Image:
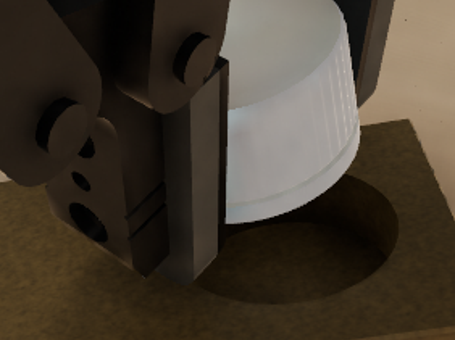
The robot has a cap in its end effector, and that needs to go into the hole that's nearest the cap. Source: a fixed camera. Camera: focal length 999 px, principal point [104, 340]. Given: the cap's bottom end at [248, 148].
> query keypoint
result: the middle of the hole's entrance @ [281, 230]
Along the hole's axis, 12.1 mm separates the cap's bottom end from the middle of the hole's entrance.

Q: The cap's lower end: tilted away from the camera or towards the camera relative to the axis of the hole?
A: Away

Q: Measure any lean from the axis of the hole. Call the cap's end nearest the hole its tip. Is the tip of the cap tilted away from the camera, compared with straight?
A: Yes

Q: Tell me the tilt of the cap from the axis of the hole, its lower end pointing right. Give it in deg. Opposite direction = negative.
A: 5

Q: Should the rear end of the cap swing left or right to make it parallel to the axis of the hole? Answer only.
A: Right

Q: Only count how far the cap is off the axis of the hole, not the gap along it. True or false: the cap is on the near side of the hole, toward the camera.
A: False

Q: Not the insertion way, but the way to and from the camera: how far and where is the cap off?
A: 3.7 mm too far from the camera

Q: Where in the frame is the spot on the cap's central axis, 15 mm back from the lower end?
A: [228, 58]

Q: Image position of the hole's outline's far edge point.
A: [275, 167]

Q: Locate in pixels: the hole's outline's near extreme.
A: [289, 303]

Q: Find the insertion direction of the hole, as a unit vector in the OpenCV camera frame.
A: [0.18, 0.73, 0.66]

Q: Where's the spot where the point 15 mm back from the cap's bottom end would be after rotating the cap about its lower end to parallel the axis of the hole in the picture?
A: [238, 50]

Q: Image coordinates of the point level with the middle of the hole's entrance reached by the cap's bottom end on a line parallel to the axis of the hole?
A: [254, 218]

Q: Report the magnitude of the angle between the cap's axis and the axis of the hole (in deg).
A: 8°
